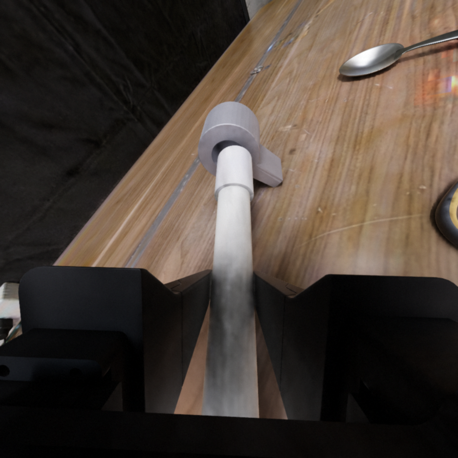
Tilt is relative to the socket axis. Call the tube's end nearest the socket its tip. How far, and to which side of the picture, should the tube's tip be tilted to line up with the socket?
3° to the right

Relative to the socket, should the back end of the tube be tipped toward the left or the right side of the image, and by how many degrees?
Toward the left side, 3 degrees

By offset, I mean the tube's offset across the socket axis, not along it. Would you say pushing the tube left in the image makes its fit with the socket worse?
No

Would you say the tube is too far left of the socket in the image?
No
